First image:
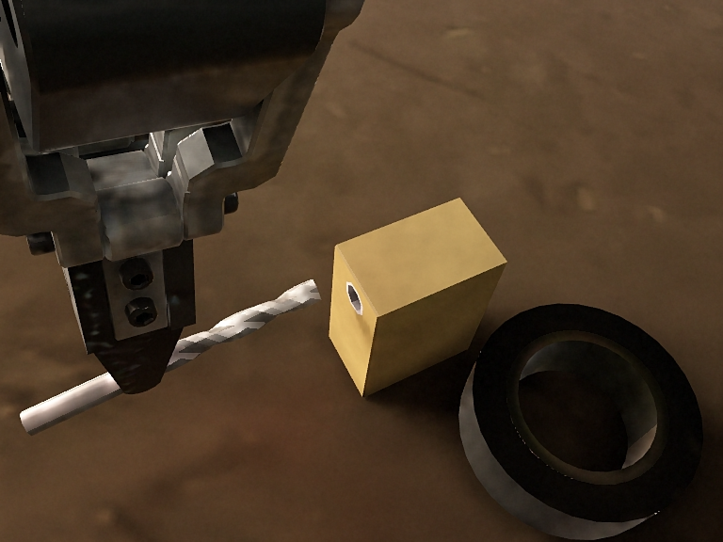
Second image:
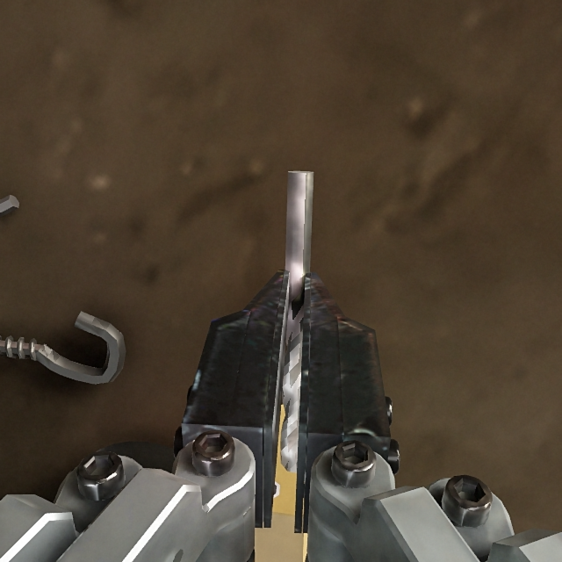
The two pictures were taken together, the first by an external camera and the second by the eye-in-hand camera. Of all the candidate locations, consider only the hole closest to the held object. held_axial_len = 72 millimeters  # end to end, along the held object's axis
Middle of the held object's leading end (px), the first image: (316, 289)
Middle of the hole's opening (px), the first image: (354, 298)
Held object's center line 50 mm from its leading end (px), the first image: (120, 380)
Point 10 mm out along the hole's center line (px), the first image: (317, 313)
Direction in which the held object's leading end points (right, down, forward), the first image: [0.88, -0.41, 0.23]
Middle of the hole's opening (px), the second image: (263, 489)
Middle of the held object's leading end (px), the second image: (291, 466)
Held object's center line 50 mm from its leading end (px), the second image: (297, 270)
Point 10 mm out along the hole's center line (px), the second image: (263, 455)
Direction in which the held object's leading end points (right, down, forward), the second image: [-0.02, 0.97, 0.26]
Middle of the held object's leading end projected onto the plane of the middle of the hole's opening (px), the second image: (290, 489)
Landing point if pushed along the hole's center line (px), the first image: (341, 279)
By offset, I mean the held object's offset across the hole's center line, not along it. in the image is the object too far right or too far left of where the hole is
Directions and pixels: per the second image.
too far right
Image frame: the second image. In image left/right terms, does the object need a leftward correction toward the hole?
Yes
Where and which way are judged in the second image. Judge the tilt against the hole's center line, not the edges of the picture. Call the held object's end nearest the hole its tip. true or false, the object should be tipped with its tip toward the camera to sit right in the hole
false
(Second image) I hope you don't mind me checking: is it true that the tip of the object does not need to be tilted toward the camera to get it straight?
Yes
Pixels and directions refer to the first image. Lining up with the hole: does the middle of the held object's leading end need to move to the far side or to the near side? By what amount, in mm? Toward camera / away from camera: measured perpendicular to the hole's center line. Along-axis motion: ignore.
Near side, 4 mm
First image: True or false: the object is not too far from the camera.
False
